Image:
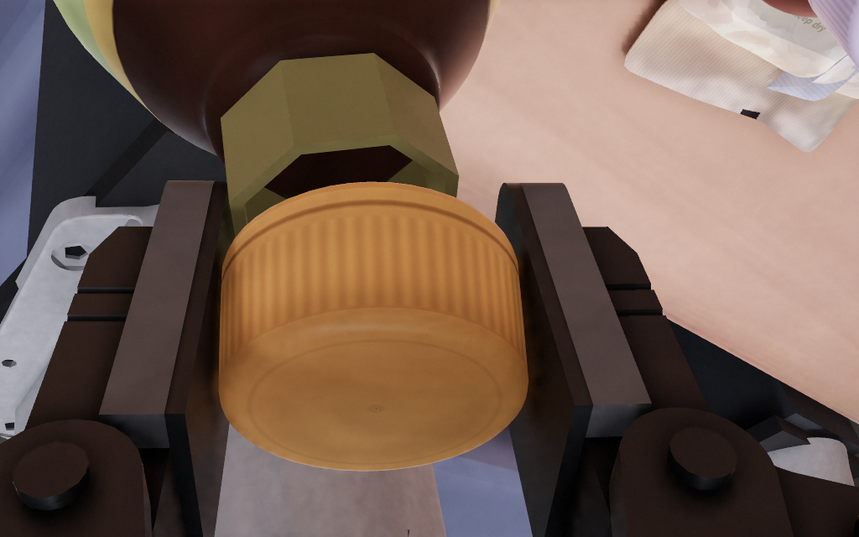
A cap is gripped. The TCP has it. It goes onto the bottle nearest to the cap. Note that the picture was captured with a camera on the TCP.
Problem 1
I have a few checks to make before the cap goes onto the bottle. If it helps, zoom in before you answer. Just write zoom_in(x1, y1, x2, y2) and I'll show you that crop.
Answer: zoom_in(170, 77, 630, 537)
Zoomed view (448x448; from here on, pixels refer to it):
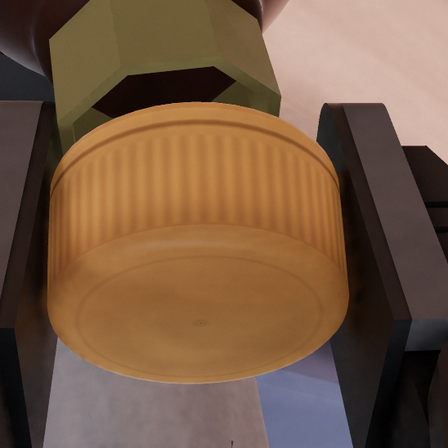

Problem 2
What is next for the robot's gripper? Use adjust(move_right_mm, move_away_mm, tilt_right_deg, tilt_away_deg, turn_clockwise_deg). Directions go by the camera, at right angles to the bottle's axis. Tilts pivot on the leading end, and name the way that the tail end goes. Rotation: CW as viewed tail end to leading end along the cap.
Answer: adjust(-1.3, -2.6, 8, 1, 0)

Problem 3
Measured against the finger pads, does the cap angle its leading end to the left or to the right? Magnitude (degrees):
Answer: 0°

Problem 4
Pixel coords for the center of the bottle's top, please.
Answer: [172, 140]

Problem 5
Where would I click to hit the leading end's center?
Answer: [195, 193]

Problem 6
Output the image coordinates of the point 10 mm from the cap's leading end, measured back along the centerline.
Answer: [198, 269]

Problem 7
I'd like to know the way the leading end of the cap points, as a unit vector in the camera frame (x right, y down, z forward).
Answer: [-0.06, -0.79, 0.61]

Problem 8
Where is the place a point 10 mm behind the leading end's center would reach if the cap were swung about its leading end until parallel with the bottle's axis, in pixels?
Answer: [211, 268]

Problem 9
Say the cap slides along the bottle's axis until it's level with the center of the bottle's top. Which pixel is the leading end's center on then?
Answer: [186, 152]

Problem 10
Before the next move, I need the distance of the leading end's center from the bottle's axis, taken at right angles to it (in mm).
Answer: 2.9
